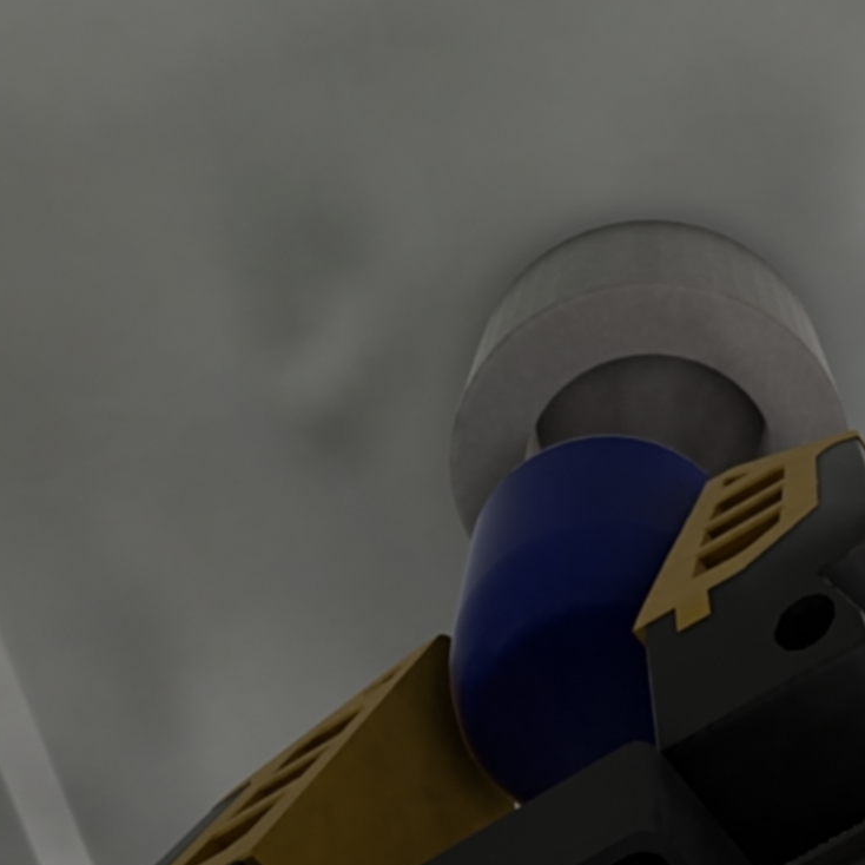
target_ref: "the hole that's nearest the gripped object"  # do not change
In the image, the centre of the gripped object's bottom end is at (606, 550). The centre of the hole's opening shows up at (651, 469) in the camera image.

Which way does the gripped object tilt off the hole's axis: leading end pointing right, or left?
Left
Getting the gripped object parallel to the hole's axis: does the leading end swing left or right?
Right
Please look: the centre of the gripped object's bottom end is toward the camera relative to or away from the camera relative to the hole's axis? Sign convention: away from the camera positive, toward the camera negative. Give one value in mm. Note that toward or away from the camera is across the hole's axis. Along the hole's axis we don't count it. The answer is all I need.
5.2
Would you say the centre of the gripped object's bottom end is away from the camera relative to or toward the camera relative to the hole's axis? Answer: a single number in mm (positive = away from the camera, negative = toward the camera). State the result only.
5.2
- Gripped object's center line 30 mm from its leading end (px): (606, 676)
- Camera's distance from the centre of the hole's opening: 20.6 cm
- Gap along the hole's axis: 16.7 mm
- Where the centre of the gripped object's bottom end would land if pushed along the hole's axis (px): (609, 495)
